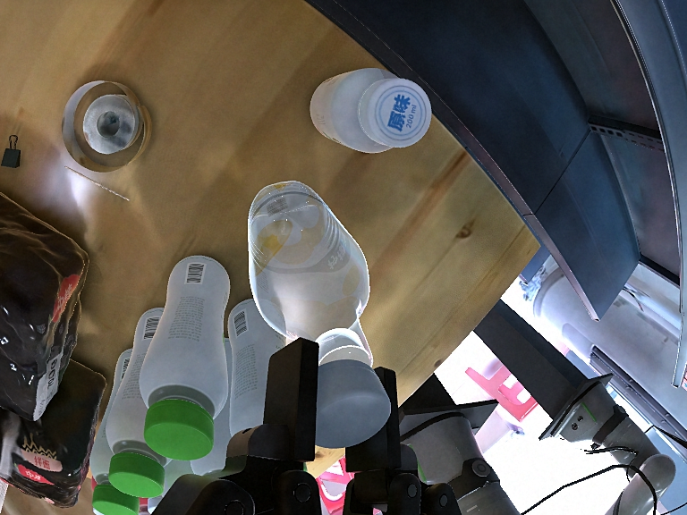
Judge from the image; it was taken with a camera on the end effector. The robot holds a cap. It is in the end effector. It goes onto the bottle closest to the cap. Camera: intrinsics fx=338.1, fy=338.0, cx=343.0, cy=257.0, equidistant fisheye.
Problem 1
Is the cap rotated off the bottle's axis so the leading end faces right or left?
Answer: left
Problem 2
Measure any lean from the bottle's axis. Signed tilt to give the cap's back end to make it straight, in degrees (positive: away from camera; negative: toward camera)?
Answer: +2°
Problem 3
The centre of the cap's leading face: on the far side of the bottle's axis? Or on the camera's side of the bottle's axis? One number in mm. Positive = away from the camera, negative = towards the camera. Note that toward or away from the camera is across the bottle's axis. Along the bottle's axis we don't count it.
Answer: -7.8
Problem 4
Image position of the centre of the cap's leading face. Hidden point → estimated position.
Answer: [336, 391]
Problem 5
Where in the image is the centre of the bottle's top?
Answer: [344, 367]
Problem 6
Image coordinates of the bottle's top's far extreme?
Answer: [350, 385]
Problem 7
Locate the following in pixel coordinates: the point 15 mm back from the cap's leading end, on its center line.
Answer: [349, 423]
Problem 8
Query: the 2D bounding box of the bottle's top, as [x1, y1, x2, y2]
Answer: [313, 343, 373, 388]
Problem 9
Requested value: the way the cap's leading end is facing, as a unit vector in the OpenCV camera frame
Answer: [-0.29, -0.39, 0.87]
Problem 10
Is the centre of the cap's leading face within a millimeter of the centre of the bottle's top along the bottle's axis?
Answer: no
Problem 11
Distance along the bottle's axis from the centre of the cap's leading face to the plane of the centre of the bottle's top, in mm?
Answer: 16.9 mm
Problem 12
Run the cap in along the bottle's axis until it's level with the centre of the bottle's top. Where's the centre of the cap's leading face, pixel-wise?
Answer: [324, 359]
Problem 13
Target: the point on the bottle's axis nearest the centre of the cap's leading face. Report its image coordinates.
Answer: [356, 398]
